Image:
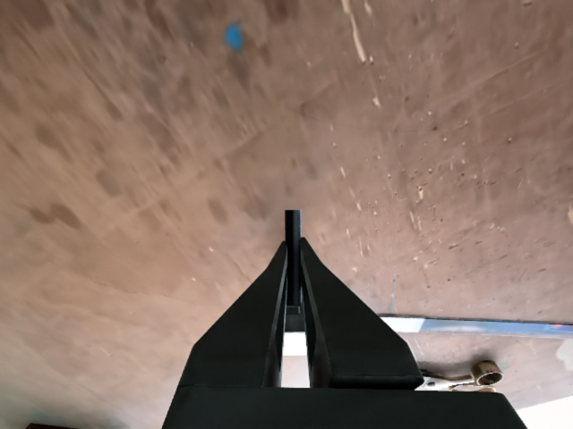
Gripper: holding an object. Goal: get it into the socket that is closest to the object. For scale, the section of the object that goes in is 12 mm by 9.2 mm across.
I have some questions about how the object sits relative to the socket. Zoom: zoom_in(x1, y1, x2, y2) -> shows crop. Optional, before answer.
zoom_in(250, 220, 370, 340)
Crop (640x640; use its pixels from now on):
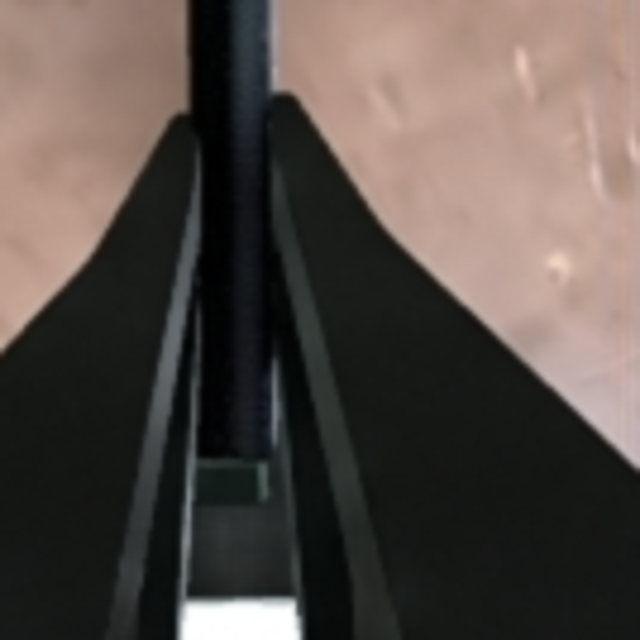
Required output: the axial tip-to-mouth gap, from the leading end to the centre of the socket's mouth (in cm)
0.4
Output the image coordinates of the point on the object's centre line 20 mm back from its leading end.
[234, 264]
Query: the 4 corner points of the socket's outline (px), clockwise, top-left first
[181, 398], [261, 397], [269, 505], [181, 506]
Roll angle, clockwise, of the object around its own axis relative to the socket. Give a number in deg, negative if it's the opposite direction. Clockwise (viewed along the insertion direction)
9
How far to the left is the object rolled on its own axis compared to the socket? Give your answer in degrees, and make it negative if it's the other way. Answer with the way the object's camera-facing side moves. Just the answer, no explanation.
9
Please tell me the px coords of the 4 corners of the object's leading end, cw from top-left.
[204, 406], [278, 411], [272, 463], [189, 457]
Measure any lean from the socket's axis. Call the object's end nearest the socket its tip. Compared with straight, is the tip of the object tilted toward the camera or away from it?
The tip is tilted 35° toward the camera.
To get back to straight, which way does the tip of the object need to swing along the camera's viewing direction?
Away from the camera
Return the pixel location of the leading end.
[236, 433]
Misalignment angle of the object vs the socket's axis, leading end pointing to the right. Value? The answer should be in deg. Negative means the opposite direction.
1
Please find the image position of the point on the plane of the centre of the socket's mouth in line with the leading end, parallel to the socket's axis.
[235, 449]
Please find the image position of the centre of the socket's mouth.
[223, 449]
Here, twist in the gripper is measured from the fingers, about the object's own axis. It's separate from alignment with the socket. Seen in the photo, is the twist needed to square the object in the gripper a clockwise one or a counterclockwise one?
It's a counterclockwise twist.
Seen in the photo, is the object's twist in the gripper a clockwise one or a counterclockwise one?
It's a clockwise twist.
